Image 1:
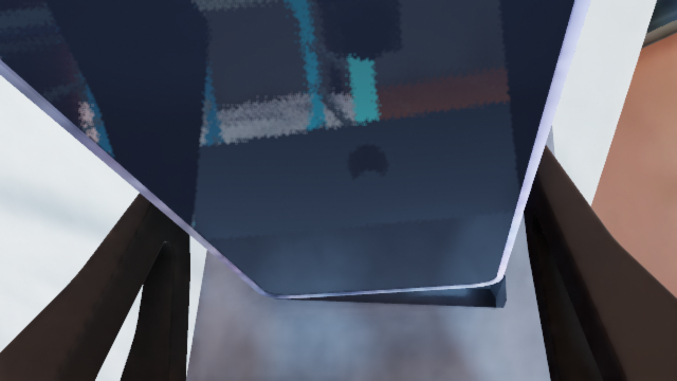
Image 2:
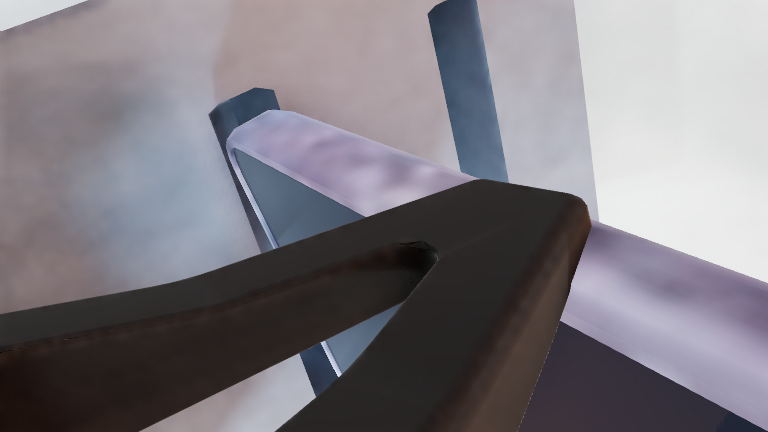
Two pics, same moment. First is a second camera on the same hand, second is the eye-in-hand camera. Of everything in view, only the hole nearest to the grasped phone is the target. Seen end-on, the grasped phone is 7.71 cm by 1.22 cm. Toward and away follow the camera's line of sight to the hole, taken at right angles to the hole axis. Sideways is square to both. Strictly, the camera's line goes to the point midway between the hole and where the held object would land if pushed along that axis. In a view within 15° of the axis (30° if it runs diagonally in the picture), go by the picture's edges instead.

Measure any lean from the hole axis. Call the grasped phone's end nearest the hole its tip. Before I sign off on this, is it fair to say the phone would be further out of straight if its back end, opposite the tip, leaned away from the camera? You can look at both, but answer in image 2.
No
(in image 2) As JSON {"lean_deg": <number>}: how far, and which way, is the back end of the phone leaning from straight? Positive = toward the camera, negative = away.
{"lean_deg": 5}
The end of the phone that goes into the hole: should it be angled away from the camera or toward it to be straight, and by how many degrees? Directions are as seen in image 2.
Toward the camera, 5°
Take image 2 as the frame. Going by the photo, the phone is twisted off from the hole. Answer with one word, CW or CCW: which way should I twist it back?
CW
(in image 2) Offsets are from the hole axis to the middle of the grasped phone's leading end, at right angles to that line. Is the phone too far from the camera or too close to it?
Too close to the camera, by 2.6 mm.
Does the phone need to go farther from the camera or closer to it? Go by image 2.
Farther from the camera, by 2.6 mm.
